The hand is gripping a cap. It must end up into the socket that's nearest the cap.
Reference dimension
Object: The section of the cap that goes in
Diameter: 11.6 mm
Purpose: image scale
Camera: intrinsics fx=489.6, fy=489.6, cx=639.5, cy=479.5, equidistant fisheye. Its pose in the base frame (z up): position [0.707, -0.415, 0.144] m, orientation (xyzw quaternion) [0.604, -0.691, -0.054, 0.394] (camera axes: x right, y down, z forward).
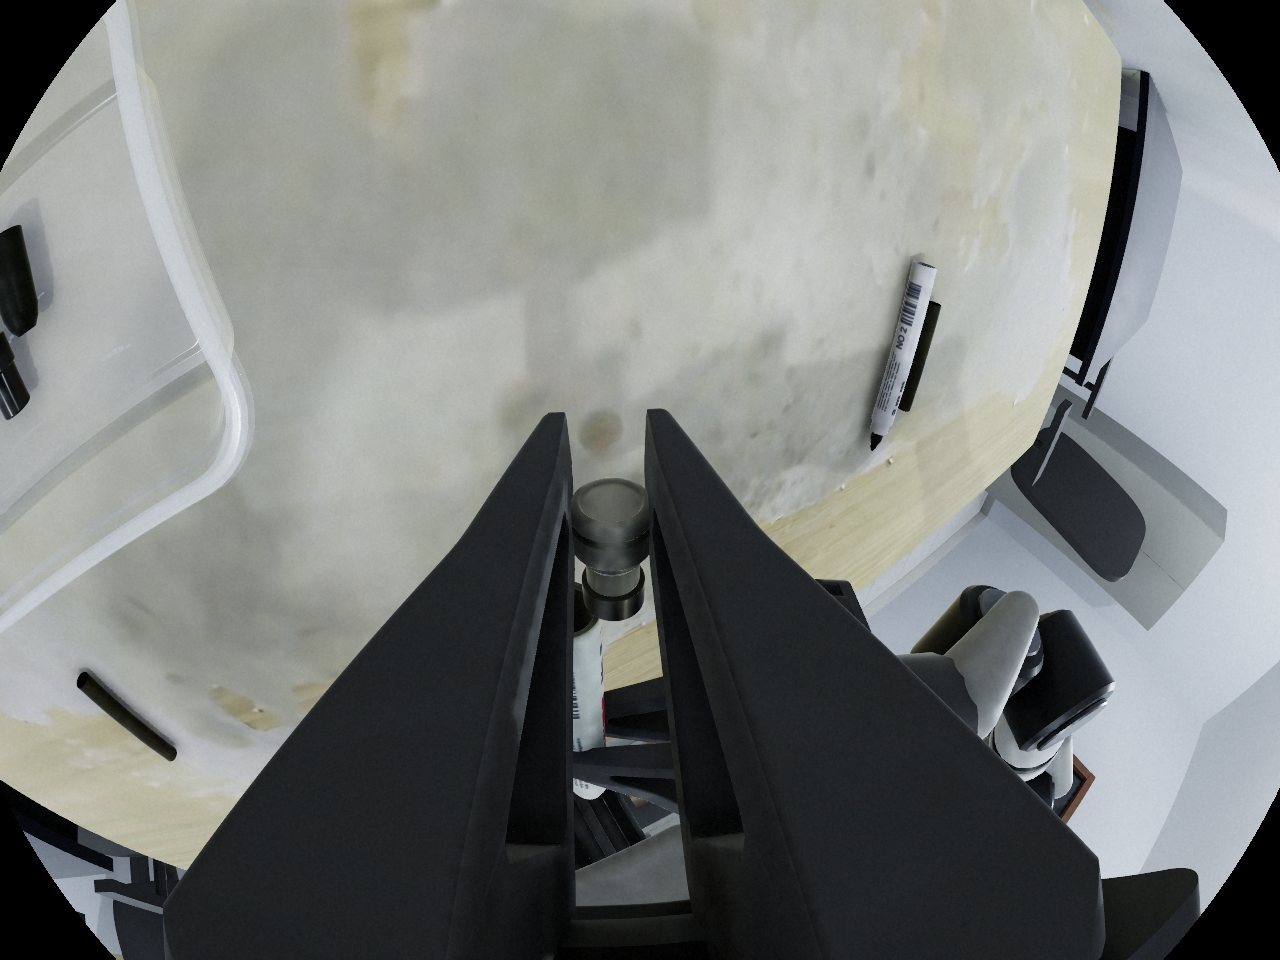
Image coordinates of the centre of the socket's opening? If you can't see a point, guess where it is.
(564, 608)
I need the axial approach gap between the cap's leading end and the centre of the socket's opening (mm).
2.8 mm
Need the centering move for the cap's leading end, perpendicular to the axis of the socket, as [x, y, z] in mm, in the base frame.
[0.0, 8.9, -3.9]
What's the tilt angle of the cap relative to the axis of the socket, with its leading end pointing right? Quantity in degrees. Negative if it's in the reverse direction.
1
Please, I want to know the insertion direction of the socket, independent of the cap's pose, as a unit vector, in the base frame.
[-1.00, 0.00, 0.00]
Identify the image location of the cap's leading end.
(613, 598)
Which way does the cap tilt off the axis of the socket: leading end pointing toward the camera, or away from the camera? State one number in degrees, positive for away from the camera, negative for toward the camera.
-1
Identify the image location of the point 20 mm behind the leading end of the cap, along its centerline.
(611, 521)
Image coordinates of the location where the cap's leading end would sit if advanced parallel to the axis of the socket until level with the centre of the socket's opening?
(613, 607)
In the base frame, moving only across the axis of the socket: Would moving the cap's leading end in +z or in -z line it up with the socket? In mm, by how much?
-z, 3.9 mm
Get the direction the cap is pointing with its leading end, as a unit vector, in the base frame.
[-1.00, -0.02, 0.01]
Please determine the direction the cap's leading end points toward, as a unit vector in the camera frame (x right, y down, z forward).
[-0.02, 0.79, 0.61]
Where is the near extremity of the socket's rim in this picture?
(564, 634)
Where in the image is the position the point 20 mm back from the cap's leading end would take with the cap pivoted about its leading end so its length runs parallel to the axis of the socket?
(614, 521)
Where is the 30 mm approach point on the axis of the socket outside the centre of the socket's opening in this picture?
(551, 488)
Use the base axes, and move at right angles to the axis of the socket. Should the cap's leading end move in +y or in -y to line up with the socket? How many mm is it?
+y, 8.9 mm
